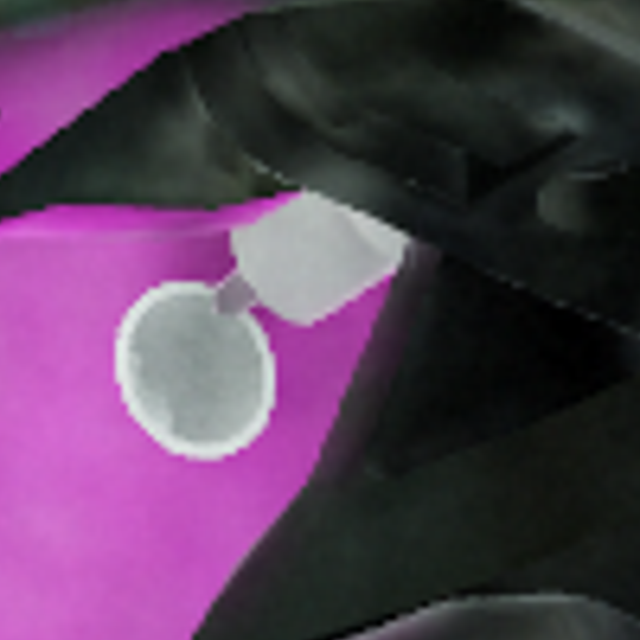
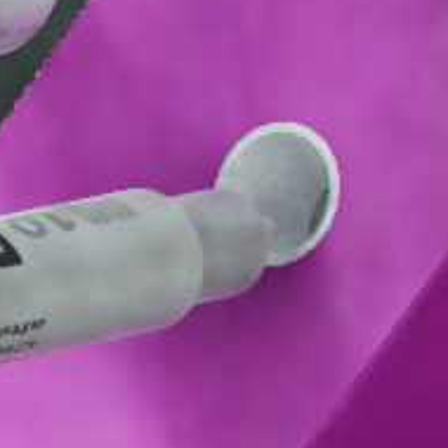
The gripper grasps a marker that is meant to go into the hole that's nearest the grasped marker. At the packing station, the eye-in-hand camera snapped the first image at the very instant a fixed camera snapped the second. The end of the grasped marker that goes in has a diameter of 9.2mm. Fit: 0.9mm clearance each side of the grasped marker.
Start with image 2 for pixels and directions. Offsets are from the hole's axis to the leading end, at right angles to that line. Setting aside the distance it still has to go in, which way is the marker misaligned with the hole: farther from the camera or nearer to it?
Nearer

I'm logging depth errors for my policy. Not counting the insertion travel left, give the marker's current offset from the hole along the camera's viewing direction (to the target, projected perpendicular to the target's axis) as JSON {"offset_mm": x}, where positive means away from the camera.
{"offset_mm": -2.4}

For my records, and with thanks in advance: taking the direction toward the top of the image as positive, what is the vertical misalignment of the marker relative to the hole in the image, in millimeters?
-3.2 mm

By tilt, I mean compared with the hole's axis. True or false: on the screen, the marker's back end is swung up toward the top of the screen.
False

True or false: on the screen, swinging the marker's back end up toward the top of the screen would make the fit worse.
False
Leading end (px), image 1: (218, 307)
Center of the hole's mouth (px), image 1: (197, 368)
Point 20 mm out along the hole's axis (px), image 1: (348, 296)
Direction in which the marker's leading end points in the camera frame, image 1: [-0.73, 0.48, 0.48]
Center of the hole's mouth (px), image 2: (275, 194)
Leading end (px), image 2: (271, 232)
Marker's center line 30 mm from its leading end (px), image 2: (56, 277)
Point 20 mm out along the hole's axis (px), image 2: (150, 148)
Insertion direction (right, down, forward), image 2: [0.60, 0.20, 0.77]
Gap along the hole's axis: 2.2 mm
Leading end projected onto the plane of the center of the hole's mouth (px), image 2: (285, 237)
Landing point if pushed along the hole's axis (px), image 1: (203, 315)
